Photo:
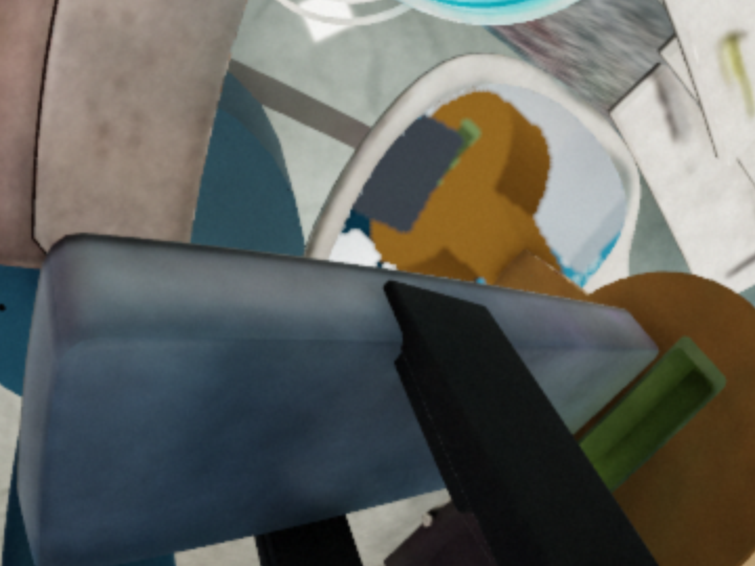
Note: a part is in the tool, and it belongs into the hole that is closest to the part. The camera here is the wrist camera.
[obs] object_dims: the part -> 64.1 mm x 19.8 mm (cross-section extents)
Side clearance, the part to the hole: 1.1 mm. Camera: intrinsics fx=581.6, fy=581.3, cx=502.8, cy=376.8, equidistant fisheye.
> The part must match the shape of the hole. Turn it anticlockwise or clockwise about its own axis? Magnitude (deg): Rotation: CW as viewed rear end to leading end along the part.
Anticlockwise, 5 degrees
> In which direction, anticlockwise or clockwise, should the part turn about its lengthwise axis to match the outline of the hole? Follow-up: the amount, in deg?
Anticlockwise, 5 degrees
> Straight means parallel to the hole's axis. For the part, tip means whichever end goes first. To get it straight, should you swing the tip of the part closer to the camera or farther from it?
closer
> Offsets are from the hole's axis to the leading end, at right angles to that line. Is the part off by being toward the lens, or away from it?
Away from the lens, 19.7 mm.
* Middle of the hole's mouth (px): (629, 433)
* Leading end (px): (584, 389)
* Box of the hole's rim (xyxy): [552, 345, 716, 516]
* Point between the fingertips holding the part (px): (350, 416)
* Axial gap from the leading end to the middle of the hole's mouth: 7.6 mm
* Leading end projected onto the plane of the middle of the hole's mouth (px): (596, 394)
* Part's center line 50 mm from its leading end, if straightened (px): (490, 347)
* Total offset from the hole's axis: 21.3 mm
